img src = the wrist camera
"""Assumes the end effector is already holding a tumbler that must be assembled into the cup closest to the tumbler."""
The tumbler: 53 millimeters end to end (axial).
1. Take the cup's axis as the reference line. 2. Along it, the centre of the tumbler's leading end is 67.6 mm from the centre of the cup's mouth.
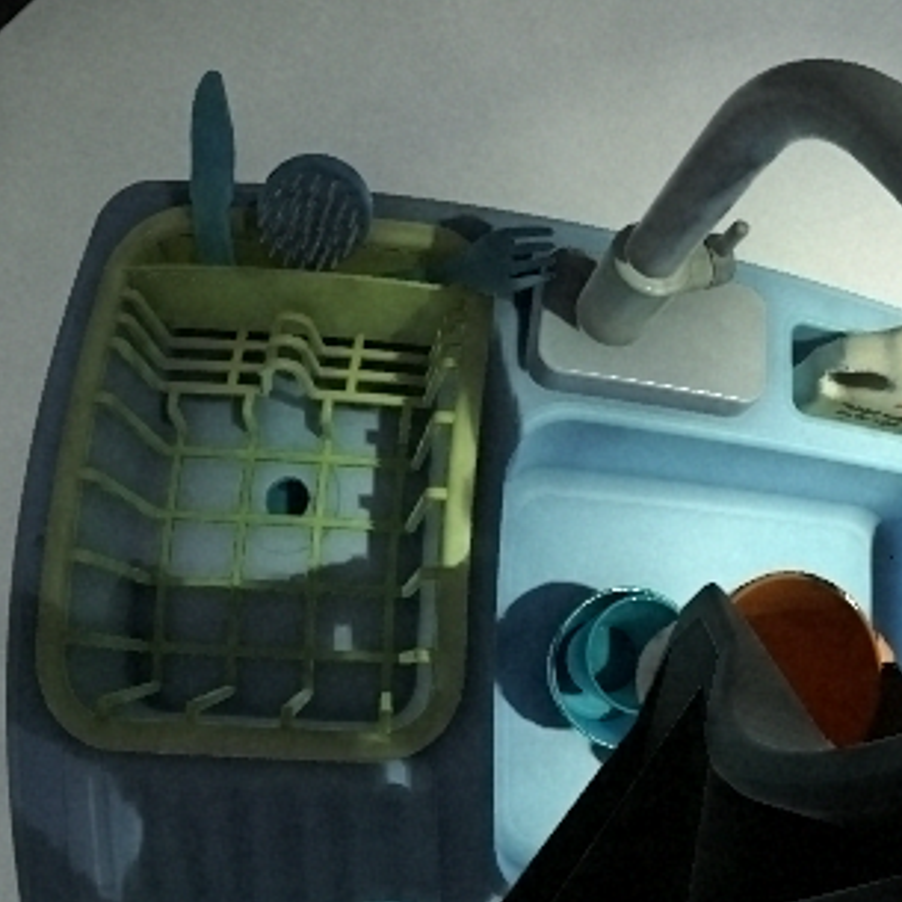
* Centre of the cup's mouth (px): (643, 654)
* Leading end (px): (691, 680)
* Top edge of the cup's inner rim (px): (640, 598)
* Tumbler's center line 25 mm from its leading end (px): (735, 679)
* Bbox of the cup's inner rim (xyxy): [590, 599, 695, 710]
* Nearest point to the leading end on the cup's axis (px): (728, 646)
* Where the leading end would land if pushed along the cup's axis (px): (614, 680)

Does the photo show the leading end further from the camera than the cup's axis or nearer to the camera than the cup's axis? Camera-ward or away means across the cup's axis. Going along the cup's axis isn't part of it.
Nearer

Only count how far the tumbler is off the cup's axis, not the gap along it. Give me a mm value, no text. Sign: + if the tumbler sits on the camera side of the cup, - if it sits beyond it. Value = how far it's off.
11

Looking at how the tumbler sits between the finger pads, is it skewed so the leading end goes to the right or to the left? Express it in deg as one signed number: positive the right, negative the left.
-2
